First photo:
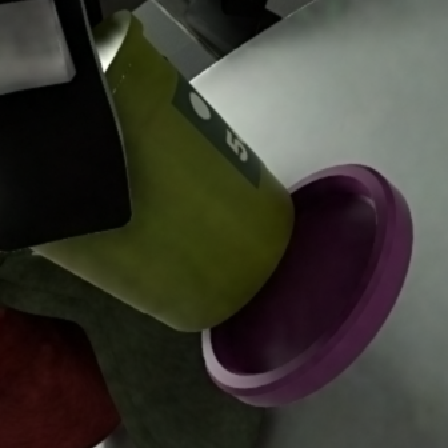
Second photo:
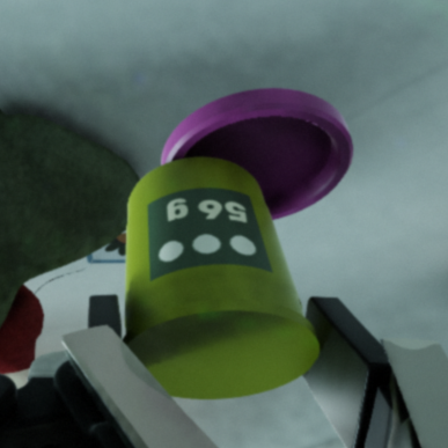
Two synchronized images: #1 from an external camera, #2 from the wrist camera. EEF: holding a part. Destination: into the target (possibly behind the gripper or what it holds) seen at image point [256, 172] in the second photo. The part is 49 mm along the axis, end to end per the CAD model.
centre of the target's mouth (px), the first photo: (287, 270)
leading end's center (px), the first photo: (229, 257)
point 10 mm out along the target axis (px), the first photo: (249, 242)
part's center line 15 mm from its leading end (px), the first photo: (178, 216)
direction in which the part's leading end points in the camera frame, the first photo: [0.68, 0.59, 0.43]
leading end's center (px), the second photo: (193, 201)
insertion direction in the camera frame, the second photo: [0.00, -0.86, 0.52]
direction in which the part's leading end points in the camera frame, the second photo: [0.01, -0.82, 0.57]
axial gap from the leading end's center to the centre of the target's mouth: 2 mm
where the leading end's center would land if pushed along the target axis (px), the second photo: (192, 194)
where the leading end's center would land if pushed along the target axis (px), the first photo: (238, 263)

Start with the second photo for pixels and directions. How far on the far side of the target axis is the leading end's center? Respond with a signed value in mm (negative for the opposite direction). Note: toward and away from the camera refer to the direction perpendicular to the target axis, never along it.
5

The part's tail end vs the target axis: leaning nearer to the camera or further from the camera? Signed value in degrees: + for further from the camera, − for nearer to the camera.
-3.5

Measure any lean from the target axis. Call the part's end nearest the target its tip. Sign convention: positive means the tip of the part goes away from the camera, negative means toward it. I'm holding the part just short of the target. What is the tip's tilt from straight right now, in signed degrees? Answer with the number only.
3.5

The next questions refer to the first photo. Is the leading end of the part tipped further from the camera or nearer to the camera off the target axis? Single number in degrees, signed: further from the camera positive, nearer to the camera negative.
0.5
